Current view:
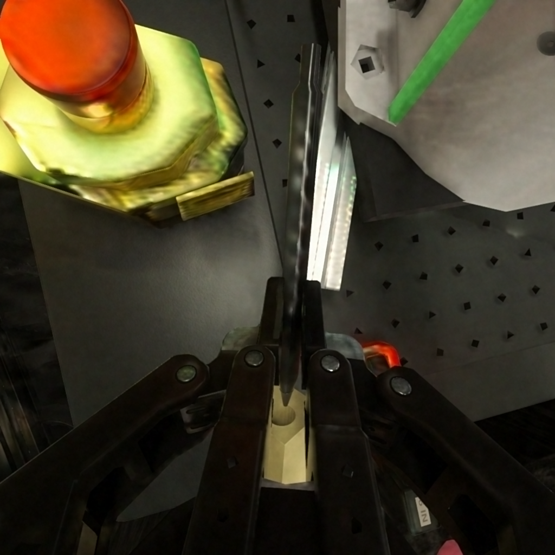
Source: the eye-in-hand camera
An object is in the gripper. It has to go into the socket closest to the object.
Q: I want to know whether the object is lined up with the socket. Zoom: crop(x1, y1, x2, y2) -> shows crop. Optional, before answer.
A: crop(230, 330, 350, 450)
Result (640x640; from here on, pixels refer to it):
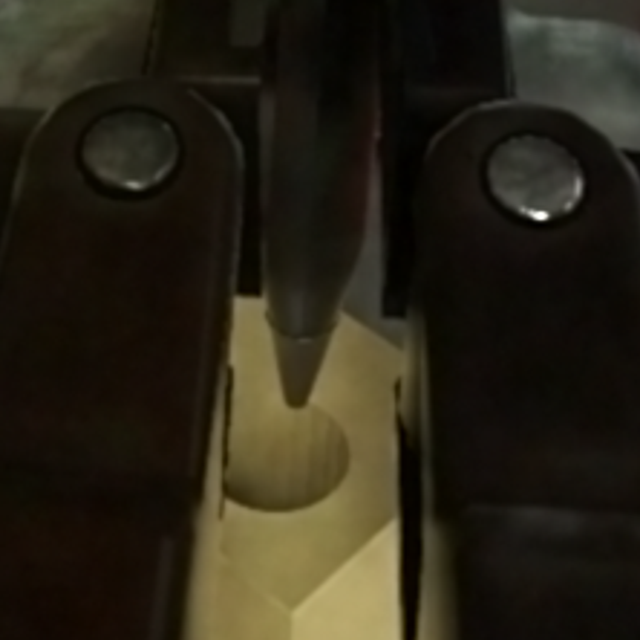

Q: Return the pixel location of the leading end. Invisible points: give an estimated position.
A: (295, 400)

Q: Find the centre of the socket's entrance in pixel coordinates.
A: (272, 449)

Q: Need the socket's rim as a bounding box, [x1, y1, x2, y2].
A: [194, 392, 350, 512]

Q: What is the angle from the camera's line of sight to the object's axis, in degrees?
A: 46

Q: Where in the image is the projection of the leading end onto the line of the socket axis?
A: (274, 424)

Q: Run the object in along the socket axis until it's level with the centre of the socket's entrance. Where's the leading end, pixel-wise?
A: (293, 425)

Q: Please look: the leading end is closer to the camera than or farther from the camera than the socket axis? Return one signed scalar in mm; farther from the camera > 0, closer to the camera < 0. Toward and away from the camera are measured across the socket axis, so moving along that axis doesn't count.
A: 3.1

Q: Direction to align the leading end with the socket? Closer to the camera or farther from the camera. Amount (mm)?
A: 3.1 mm closer
